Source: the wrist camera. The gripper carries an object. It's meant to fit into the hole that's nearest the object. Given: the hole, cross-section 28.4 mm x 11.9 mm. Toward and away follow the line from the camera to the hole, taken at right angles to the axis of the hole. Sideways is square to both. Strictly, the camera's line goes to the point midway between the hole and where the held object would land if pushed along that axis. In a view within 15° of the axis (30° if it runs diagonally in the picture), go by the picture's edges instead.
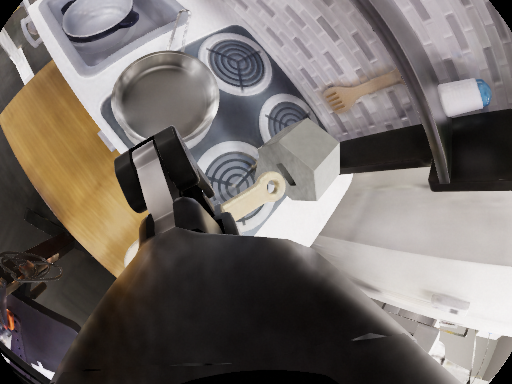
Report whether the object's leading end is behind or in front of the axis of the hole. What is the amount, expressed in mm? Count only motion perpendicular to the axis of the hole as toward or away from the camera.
In front, 9.5 mm

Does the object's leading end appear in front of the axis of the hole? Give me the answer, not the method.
Yes
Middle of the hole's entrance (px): (286, 174)
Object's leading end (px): (282, 179)
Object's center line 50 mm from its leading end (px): (237, 206)
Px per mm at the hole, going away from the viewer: 0.5
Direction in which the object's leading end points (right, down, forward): [0.81, -0.48, 0.35]
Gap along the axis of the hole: 12.7 mm
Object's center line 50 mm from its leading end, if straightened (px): (245, 216)
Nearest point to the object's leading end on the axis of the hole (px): (278, 182)
